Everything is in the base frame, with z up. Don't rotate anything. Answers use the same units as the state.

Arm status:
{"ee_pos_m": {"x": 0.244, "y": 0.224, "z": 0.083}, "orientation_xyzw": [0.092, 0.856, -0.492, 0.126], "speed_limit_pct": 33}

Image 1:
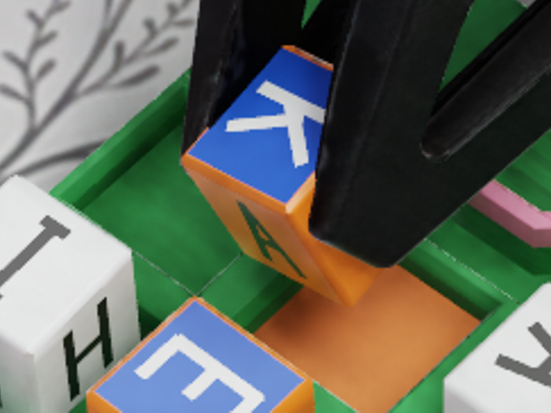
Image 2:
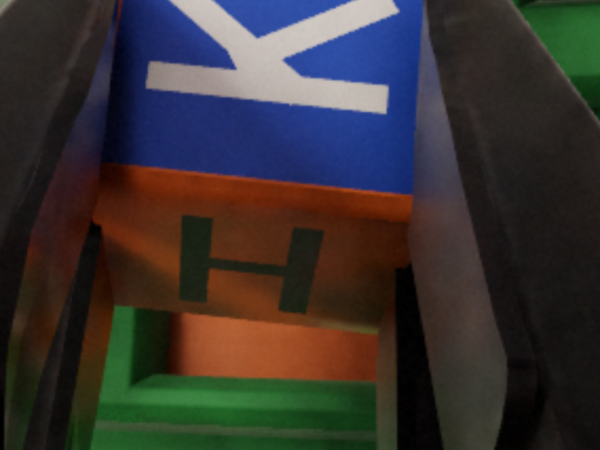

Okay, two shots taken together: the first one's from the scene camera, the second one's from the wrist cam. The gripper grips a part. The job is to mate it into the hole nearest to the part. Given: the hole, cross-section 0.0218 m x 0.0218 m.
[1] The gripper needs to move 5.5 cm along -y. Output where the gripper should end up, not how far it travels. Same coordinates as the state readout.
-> {"x": 0.244, "y": 0.169, "z": 0.083}
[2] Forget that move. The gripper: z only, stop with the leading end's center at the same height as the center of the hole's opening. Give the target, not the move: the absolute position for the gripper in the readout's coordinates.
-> {"x": 0.244, "y": 0.224, "z": 0.066}
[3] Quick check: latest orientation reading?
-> [0.092, 0.856, -0.492, 0.126]
